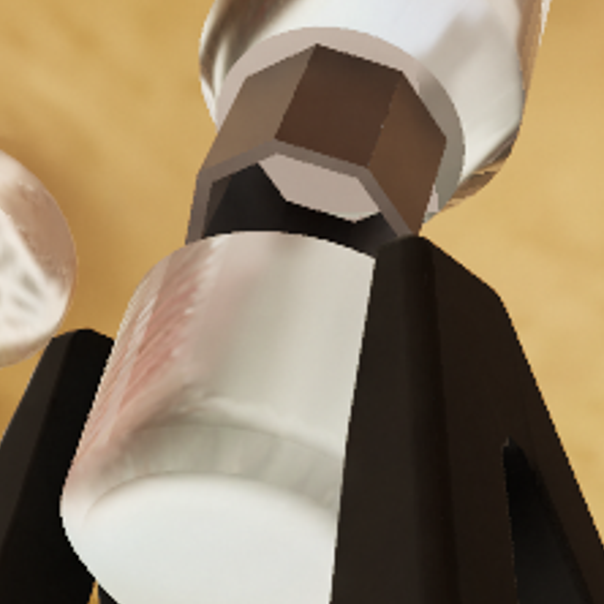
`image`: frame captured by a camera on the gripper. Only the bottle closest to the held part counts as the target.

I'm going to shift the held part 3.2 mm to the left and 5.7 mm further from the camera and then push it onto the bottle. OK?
Not yet. Swing the held part's back end 3° to the left and 5° nearer to the camera, pivoting on its leading end. Then make that move, and push it straight on.
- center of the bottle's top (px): x=298, y=242
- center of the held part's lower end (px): x=295, y=357
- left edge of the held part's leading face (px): x=129, y=302
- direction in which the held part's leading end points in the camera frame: [0.16, -0.72, 0.68]
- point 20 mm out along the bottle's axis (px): x=239, y=391
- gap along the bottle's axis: 19.9 mm
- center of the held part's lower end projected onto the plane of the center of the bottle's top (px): x=349, y=208
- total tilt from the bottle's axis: 6°
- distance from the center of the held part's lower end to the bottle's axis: 6.5 mm
